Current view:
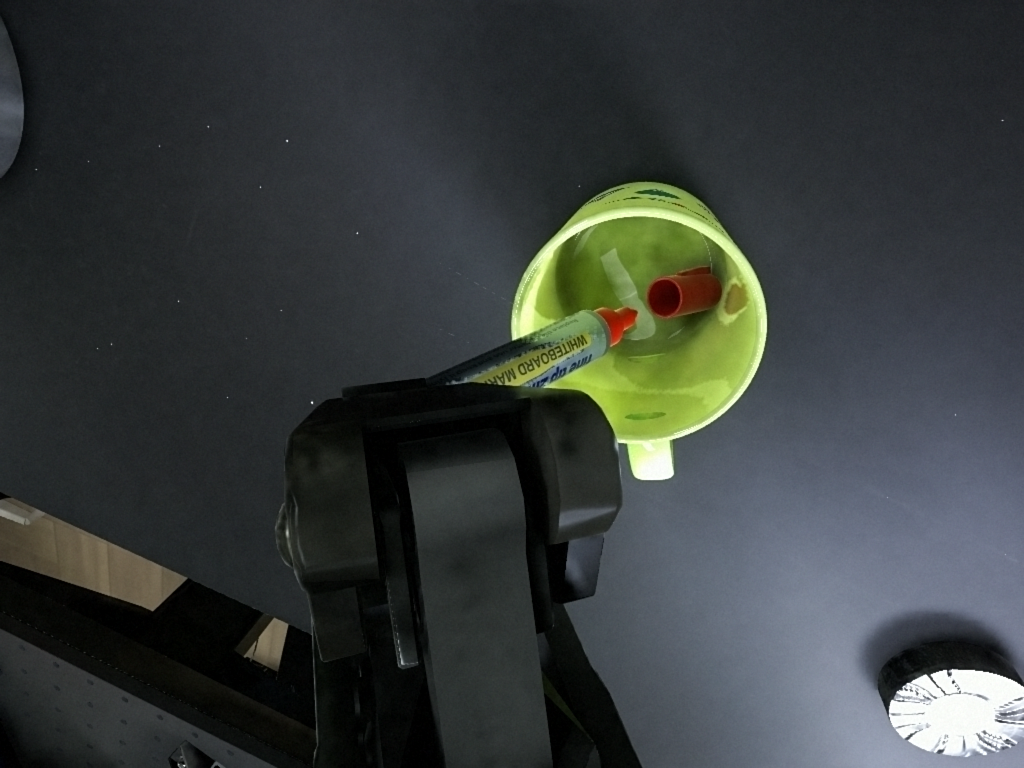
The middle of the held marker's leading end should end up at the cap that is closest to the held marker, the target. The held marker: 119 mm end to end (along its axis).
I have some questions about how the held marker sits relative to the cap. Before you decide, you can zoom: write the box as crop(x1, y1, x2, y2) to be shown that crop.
crop(550, 210, 740, 400)
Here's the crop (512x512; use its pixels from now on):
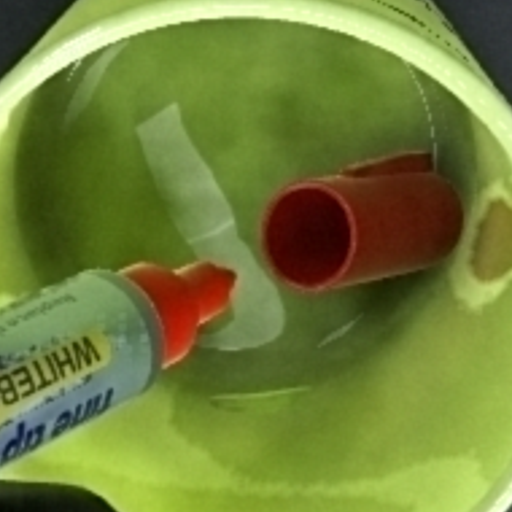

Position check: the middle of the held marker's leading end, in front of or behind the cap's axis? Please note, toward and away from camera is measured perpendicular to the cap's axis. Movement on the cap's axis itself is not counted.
in front

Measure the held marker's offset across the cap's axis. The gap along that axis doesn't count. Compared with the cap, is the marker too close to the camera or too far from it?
Too close

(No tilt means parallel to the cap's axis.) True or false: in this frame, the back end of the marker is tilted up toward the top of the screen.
False

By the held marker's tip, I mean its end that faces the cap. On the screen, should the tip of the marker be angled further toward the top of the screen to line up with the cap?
No

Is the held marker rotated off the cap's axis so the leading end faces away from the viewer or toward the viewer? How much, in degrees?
2° toward
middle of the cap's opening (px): [307, 236]
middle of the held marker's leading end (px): [233, 275]
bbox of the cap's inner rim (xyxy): [267, 187, 349, 284]
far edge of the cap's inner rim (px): [267, 243]
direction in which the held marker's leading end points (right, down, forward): [0.72, -0.36, 0.59]
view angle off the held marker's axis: 40°
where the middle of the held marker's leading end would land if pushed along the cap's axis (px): [352, 254]
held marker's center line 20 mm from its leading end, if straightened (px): [143, 290]
